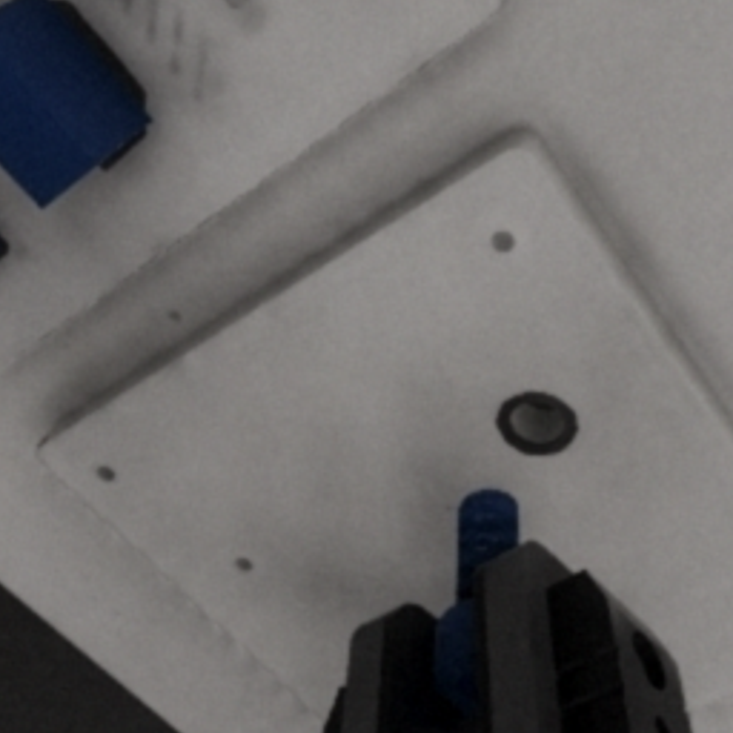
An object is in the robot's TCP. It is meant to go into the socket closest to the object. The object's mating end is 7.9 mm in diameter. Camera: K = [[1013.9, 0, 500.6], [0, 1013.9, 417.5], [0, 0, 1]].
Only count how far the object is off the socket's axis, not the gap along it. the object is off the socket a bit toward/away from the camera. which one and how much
toward, 7 mm
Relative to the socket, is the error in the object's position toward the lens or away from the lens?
Toward the lens
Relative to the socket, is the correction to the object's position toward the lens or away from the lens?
Away from the lens
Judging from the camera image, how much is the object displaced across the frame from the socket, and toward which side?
4 mm toward the left
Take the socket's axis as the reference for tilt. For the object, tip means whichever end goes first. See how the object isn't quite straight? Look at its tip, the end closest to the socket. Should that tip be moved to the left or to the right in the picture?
Right
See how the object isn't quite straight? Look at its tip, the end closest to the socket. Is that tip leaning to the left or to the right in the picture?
Left
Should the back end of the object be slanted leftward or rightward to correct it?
It should be slanted leftward.
